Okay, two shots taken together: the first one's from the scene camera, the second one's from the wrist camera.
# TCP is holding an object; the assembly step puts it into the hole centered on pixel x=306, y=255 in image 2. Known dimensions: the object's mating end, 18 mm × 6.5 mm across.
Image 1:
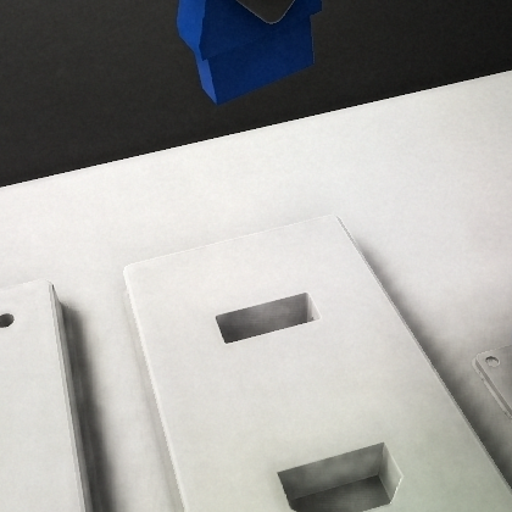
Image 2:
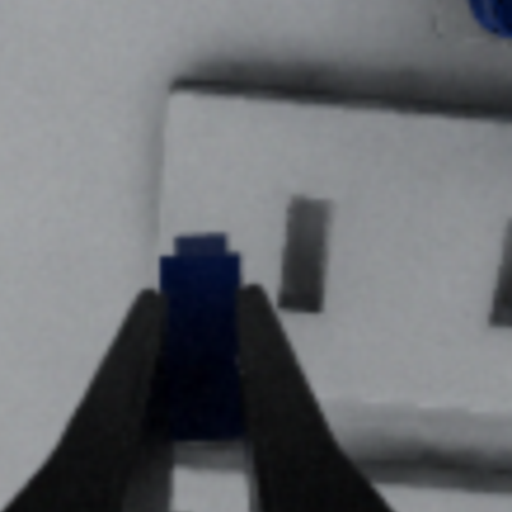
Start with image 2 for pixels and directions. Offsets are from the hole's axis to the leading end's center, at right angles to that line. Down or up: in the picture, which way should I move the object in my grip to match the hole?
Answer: down

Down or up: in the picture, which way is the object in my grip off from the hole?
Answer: up

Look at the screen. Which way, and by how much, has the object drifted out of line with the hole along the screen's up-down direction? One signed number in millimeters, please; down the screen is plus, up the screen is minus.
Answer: -6 mm

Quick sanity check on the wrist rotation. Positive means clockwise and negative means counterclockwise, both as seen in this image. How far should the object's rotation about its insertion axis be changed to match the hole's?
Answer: 8°

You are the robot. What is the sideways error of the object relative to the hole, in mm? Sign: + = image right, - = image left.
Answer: -16 mm

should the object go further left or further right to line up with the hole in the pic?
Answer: further right

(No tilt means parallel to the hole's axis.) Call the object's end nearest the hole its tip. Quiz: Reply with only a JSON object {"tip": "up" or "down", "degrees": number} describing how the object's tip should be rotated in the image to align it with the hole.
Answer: {"tip": "down", "degrees": 7}

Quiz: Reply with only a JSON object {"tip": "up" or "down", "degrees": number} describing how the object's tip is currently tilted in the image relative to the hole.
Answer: {"tip": "up", "degrees": 7}

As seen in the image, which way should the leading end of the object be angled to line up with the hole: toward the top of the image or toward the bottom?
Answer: bottom
